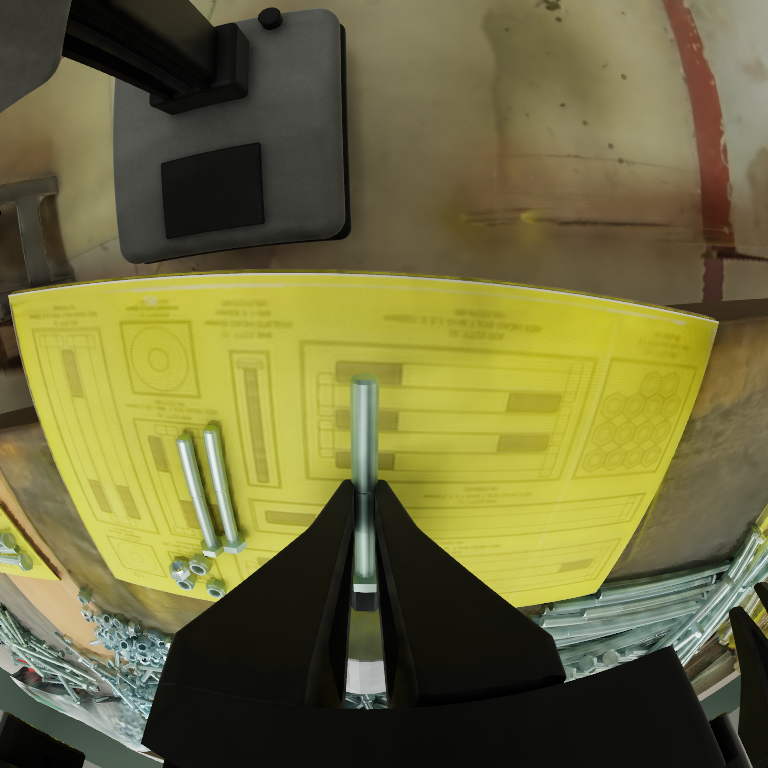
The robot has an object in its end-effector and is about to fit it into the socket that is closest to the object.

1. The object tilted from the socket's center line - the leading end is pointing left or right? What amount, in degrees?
Right, 1 degree

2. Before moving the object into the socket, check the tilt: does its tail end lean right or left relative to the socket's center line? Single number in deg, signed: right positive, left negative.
-1

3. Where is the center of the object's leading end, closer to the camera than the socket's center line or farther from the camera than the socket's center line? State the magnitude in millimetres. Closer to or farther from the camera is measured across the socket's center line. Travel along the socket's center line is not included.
Closer, 5 mm

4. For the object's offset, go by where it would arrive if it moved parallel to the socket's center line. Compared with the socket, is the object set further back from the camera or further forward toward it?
Further forward

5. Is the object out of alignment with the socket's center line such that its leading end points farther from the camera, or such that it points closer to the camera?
Closer

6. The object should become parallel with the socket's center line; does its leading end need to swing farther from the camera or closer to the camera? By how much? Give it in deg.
Farther, 5 degrees
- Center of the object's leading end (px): (365, 579)
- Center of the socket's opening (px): (365, 597)
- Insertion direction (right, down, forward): [-0.04, 0.91, 0.41]
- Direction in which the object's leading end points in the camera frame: [-0.02, 0.94, 0.33]
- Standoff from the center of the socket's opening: 20 mm
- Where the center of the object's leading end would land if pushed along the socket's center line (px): (365, 608)
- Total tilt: 5 degrees
